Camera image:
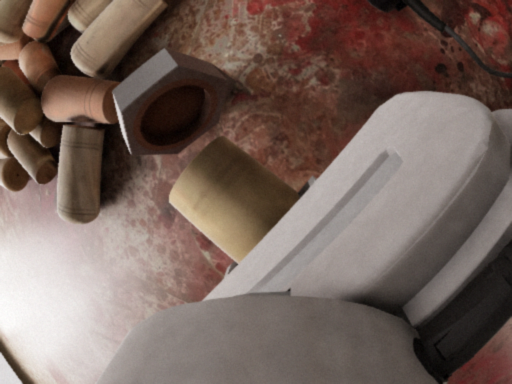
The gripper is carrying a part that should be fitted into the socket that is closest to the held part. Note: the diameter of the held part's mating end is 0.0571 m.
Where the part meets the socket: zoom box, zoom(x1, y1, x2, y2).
zoom(100, 30, 380, 310)
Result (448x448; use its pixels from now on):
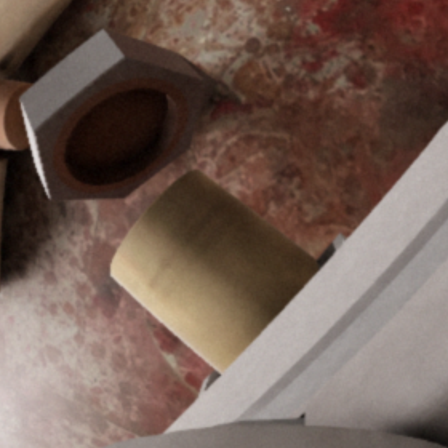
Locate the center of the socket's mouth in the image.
x=123, y=140
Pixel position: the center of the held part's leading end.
x=154, y=222
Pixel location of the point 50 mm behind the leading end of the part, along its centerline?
x=248, y=300
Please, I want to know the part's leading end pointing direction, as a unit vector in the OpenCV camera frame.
[-0.77, -0.64, -0.05]
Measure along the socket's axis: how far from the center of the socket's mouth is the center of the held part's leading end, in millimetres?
45.7 mm
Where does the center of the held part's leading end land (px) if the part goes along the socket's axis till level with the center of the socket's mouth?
x=110, y=149
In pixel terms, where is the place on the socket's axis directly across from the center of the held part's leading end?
x=169, y=212
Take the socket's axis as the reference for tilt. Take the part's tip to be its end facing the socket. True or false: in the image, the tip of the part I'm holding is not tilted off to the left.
False
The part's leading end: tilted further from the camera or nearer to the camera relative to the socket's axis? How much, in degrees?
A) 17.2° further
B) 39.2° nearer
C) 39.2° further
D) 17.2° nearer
D
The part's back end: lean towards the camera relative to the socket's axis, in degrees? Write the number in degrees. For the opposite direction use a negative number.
-17.2
